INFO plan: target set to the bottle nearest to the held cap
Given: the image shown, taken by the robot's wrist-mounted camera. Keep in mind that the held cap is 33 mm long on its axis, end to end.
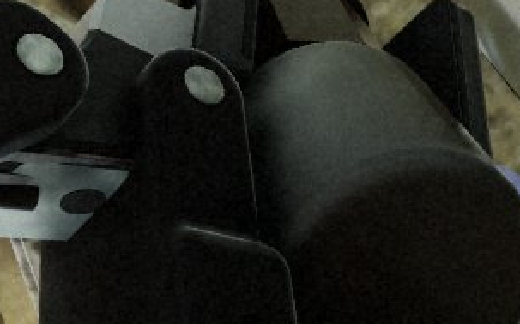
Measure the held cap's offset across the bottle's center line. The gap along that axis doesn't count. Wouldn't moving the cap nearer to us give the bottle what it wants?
Yes
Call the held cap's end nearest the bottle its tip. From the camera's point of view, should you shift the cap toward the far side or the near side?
The near side
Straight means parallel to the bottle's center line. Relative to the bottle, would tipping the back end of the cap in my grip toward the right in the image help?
No
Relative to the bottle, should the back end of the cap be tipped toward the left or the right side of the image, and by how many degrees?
Toward the left side, 4 degrees
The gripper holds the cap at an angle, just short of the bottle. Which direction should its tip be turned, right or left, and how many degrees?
Right, 4 degrees
